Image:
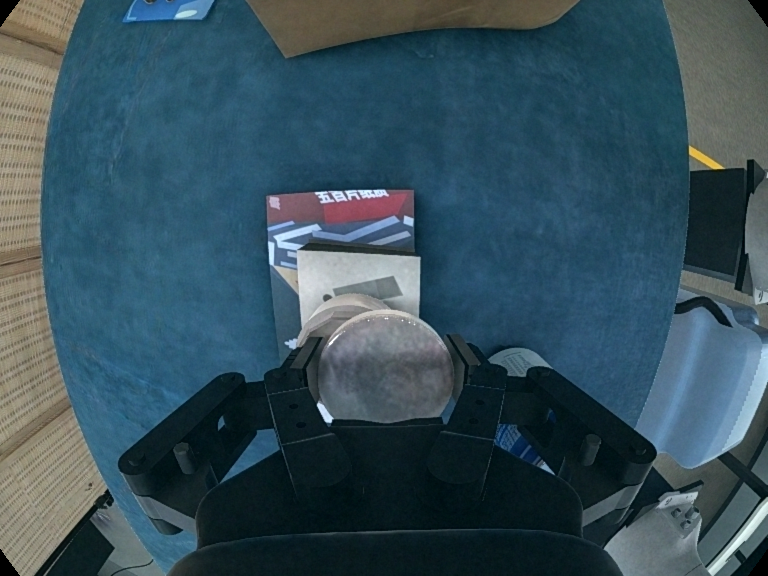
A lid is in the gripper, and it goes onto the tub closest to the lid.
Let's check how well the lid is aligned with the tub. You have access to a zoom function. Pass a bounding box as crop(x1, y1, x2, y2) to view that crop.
crop(280, 210, 550, 480)
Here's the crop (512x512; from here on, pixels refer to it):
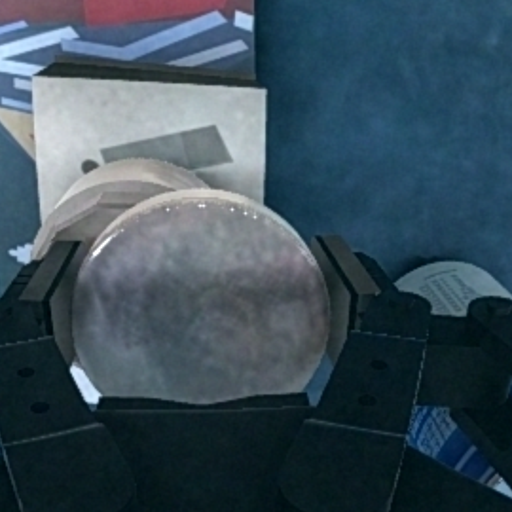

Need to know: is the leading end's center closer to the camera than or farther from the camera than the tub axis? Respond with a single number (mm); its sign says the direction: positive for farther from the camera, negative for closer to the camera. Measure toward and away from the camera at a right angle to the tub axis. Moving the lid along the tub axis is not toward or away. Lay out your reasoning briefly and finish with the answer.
Leading end at (199, 307), tub at (128, 301)
Gap along the axis ≈ 4.6 mm
Pushed straight on, it lands at (199, 299)
Its miss has a component of 10.7 px closer to the camera
Scale that way ≈ 3.61 px/mm
Offset = 10.7 / 3.61 = 3.0 mm
Answer: -3.0

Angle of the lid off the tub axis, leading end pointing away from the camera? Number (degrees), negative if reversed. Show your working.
If it were straight, the lid would be seen about 27° from end-on
It's seen about 22° from end-on
Its rear end leans 27 - 22 = 5° closer to the camera, so its leading end points farther from the camera
Answer: 5

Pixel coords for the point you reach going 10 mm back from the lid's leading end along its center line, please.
(199, 324)

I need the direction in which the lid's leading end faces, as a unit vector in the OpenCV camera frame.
[-0.01, -0.12, 0.99]
